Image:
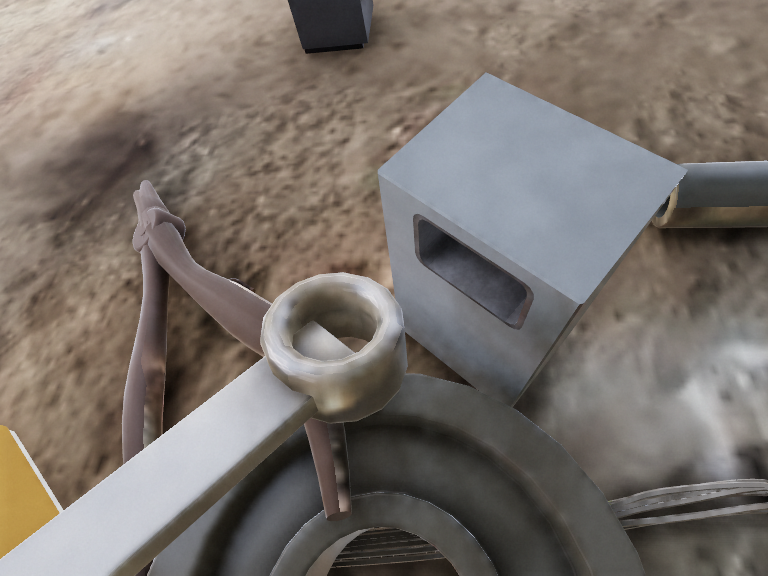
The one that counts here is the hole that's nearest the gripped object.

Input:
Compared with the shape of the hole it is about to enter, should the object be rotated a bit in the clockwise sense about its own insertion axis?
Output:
Yes
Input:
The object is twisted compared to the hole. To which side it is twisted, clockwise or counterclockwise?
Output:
Counterclockwise
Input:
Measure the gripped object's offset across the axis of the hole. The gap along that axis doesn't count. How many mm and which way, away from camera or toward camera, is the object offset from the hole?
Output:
2.1 mm toward the camera.
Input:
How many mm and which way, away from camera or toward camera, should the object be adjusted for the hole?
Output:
2.1 mm away from the camera.
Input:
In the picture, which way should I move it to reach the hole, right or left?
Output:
right
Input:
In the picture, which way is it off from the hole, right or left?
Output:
left
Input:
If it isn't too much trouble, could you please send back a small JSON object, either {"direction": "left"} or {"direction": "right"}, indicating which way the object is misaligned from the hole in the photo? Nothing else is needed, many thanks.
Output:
{"direction": "left"}
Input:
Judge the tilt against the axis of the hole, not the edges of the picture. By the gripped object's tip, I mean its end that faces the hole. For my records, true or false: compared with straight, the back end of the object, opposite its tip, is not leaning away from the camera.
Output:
True
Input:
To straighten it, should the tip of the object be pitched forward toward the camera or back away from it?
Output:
The tip should be pitched forward toward the camera.
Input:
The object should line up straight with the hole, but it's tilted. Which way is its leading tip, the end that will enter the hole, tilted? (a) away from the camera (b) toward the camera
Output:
a
